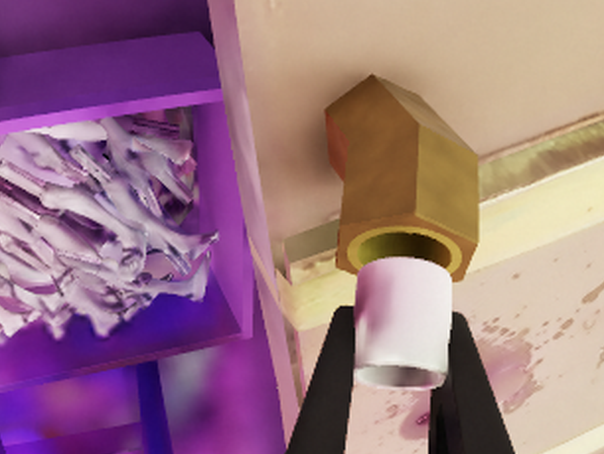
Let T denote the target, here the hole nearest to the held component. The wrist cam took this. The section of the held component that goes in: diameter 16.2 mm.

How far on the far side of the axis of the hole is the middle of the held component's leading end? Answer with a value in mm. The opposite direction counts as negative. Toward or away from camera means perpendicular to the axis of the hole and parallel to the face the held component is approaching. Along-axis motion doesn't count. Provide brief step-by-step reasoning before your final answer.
Leading end at [404, 277], hole at [404, 256]
Gap along the axis ≈ 8.8 mm
Pushed straight in, it lands at [406, 232]
Its miss has a component of 24.5 px towards the camera
Scale that way ≈ 2.84 px/mm
Offset = 24.5 / 2.84 = 8.6 mm
Final answer: -8.6
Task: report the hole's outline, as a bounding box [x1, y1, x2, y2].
[357, 232, 451, 279]
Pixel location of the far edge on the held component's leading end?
[403, 295]
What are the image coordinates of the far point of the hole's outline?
[403, 279]
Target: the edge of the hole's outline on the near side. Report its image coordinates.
[405, 231]
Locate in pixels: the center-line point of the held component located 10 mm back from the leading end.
[401, 332]
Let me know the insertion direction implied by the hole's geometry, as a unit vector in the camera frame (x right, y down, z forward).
[0.08, -0.83, 0.55]
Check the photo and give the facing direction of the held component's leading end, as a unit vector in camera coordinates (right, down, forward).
[0.07, -0.87, 0.49]
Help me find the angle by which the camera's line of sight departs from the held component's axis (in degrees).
66
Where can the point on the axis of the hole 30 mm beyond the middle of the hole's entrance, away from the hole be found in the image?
[394, 412]
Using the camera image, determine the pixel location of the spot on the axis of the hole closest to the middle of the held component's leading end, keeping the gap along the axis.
[401, 299]
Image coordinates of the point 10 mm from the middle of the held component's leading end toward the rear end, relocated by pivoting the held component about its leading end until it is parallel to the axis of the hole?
[401, 331]
